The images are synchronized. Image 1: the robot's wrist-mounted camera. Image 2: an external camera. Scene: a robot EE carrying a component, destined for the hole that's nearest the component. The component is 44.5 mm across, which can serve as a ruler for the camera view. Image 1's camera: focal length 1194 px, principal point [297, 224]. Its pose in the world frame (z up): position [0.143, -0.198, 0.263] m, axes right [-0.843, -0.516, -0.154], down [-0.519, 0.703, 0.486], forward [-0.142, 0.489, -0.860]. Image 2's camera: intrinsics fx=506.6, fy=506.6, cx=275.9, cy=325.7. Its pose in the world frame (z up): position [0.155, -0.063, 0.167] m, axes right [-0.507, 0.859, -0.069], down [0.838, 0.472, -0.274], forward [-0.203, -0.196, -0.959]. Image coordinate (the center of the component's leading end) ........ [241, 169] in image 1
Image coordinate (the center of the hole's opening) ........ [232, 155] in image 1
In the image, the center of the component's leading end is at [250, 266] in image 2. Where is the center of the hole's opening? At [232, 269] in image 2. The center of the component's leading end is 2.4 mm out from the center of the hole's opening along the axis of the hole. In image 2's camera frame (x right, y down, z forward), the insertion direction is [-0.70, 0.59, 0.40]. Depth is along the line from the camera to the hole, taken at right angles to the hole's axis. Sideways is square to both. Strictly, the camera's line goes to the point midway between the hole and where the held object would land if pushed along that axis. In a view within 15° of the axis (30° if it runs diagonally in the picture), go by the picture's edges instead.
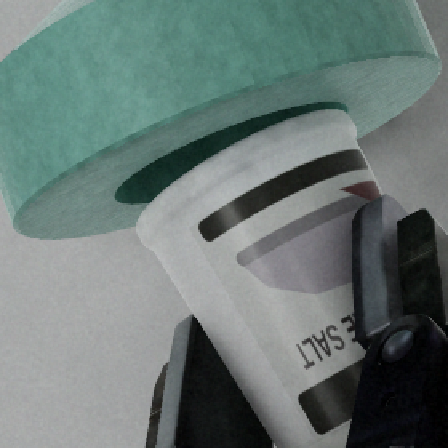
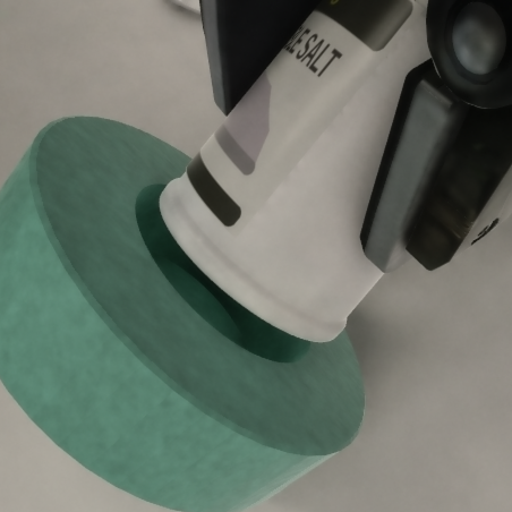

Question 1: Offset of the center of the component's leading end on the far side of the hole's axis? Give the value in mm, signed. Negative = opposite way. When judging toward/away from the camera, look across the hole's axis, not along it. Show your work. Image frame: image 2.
Image 2: leading end at [250, 266], hole at [232, 269]
Image 1: leading end at [241, 169], hole at [232, 155]
Let g be the gap along the axis, d the offset away from image 2's camera, and s the offset downward in image 2
s ≈ 2.1 mm
In image 2 it looks 3.1 mm out along the axis: 0.92 g + 0.39 d = 3.1
In image 1 it looks 0.4 mm across the axis (right is positive): 0.75 d - 0.66 s = 0.4
Solving: g = 2.4 mm, d = 2.4 mm
So: 2.4
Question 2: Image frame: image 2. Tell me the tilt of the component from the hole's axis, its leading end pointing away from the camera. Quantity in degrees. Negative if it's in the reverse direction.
-5
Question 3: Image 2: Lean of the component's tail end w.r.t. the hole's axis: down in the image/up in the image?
Up
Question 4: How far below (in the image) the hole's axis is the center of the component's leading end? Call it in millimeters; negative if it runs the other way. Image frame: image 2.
2.1
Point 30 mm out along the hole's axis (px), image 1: [293, 310]
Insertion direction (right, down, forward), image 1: [-0.36, -0.92, 0.13]
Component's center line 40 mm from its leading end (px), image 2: [392, 100]
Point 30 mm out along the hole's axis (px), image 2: [345, 160]
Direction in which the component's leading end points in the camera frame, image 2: [-0.64, 0.69, 0.34]
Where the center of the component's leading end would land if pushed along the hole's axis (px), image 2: [242, 274]
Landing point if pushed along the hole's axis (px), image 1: [236, 157]
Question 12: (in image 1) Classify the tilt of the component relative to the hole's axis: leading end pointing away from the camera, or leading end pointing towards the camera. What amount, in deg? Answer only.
Away, 1°
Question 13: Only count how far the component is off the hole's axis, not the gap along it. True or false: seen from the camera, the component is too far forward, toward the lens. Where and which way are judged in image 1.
False
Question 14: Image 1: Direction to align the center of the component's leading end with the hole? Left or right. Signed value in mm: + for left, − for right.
0.4
